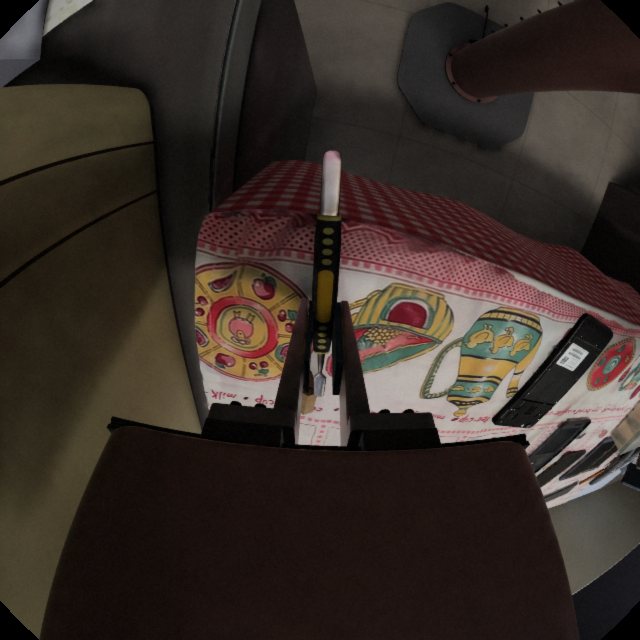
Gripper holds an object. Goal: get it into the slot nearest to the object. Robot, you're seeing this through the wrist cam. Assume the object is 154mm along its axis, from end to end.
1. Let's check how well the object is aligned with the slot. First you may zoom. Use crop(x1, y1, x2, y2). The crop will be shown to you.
crop(260, 350, 360, 450)
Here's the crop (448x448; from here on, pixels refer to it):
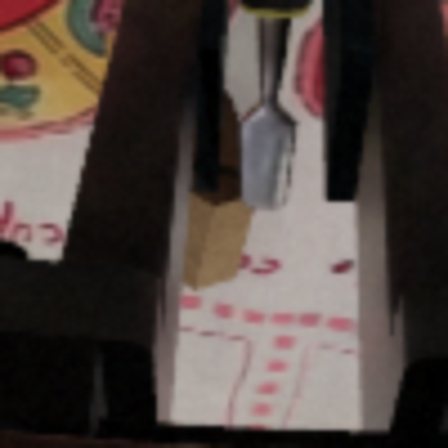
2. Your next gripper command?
Tilt the object's tail end 7.0° right and 5.9° away from the camera, pivoting on its leading end. Shift the object 8.4 mm left and 6.4 mm away from the camera. Then slide it straight in.
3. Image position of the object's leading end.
x=263, y=209
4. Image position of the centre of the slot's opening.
x=217, y=170
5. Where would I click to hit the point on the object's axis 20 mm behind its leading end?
x=267, y=129
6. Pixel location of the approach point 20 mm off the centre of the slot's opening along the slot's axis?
x=237, y=83
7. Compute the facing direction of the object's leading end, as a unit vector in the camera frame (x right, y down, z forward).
[-0.04, 0.76, 0.64]
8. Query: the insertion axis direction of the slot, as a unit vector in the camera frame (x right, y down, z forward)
[-0.18, 0.80, 0.57]
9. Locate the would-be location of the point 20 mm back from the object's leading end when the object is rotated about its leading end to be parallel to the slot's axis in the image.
x=287, y=122
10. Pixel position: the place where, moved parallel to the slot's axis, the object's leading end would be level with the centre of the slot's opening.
x=262, y=212
